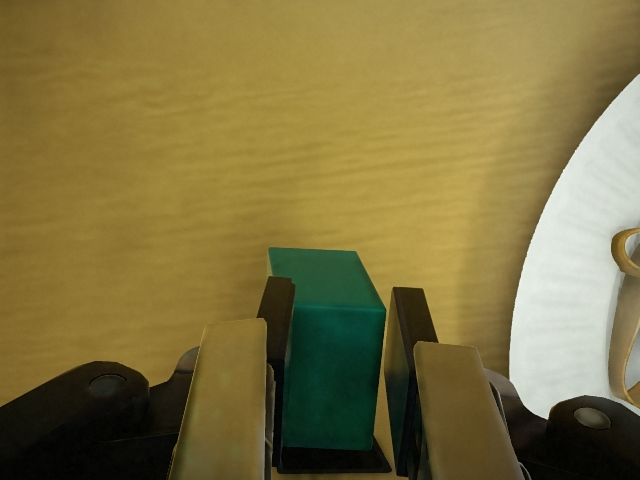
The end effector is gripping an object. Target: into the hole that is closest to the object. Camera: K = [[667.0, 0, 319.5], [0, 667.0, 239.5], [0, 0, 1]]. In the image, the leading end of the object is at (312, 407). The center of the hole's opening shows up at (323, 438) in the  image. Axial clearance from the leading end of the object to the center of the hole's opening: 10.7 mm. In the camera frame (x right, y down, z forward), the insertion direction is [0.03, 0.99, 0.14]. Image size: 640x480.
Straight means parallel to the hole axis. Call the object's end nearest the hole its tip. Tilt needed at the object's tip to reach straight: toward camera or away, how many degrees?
Toward, 13.5°
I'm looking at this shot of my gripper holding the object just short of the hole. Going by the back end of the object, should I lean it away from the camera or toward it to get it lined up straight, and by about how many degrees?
Away from the camera, 13.5°
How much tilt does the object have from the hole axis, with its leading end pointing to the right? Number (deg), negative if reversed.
-3.3
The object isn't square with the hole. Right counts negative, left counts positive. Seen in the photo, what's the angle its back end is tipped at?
-3.3°
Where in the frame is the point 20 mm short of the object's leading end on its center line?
(315, 333)
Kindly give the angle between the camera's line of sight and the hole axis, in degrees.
65.5
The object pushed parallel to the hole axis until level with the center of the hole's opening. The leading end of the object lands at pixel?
(314, 449)
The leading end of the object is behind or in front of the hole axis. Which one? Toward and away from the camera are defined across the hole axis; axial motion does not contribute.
in front
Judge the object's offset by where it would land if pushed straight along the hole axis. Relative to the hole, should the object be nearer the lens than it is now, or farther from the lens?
Farther
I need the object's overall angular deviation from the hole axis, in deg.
13.9
